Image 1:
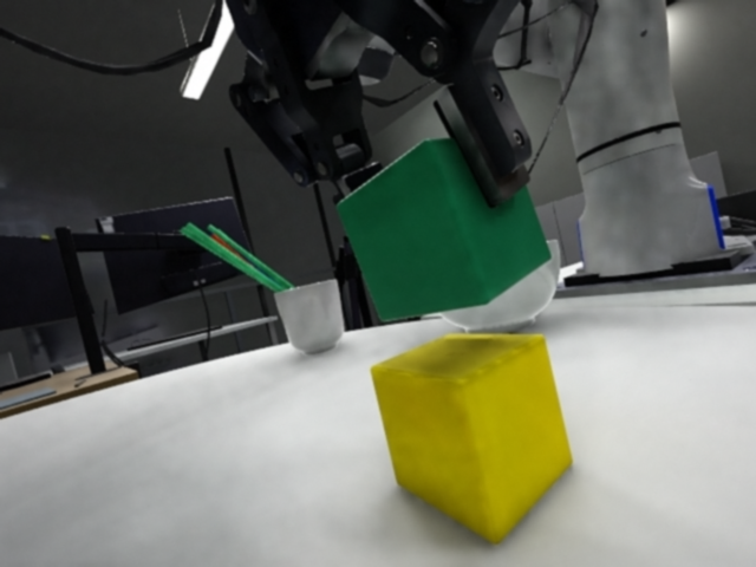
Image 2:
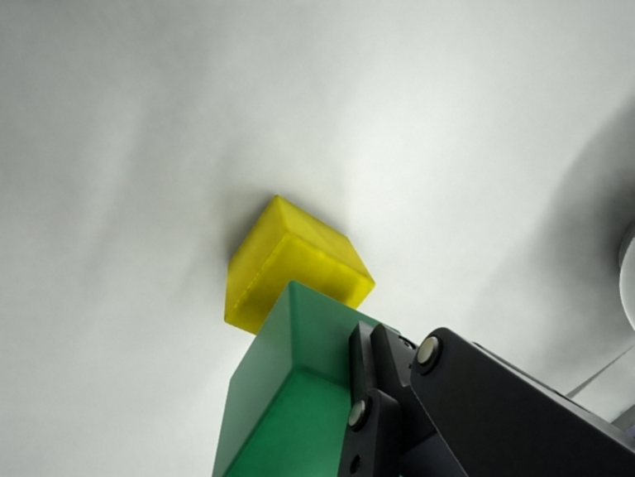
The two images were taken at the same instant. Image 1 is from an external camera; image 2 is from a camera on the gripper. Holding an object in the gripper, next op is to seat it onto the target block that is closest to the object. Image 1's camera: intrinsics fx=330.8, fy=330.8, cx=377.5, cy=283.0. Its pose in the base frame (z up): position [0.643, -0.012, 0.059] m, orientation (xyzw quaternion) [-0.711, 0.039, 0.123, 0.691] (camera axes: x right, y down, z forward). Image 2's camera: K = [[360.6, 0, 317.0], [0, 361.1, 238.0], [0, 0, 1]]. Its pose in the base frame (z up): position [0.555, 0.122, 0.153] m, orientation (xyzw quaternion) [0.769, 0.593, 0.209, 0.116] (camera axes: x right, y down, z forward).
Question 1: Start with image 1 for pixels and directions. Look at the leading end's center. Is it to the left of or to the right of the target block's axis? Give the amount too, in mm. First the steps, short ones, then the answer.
Leading end at [464, 292], target block at [452, 350]
Gap along the axis ≈ 21.3 mm
Pushed straight on, it lands at [477, 345]
Its miss has a component of 25.0 px to the right
Scale that way ≈ 2.64 px/mm
Offset = 25.0 / 2.64 = 9.5 mm
So: 9.5 mm right

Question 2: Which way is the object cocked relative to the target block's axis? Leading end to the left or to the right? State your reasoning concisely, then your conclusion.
Leading end at [464, 292]
30 mm back along its center line: [437, 218]
If it were straight, that would be at [447, 216]
The difference has a component of 10.4 px to the left
At about 2.69 px/mm, that's 10.4 / 2.69 = 3.9 mm
Its tail end leans asin(3.9 / 30) = 7° that way, so its leading end points to the right
So: Right

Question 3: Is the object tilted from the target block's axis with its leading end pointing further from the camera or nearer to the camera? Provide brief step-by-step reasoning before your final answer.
If it were straight, the object would be seen about 84° from end-on
It's seen about 80° from end-on
Its tail end leans 84 - 80 = 4° nearer to the camera, so its leading end points further from the camera
So: Further

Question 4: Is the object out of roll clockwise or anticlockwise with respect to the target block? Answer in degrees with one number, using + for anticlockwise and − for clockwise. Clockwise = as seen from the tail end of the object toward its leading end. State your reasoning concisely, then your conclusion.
Across its leading end, its midline runs from [419, 301] to [526, 279]
Matched to the target block, that would run from [422, 300] to [523, 281]
So it's rolled about 5° anticlockwise
So: 5
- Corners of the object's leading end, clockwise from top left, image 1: [379, 323], [451, 284], [554, 258], [488, 306]
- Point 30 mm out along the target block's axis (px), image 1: [435, 275]
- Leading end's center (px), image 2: [314, 354]
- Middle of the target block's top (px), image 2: [301, 303]
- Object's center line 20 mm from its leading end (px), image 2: [320, 391]
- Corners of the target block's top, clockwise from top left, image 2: [286, 232], [378, 285], [314, 361], [221, 323]
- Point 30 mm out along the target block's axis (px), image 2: [314, 352]
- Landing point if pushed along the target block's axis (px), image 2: [306, 320]

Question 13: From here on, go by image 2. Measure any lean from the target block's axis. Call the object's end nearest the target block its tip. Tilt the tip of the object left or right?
Left

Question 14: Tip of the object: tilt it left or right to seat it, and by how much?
Left by 4°
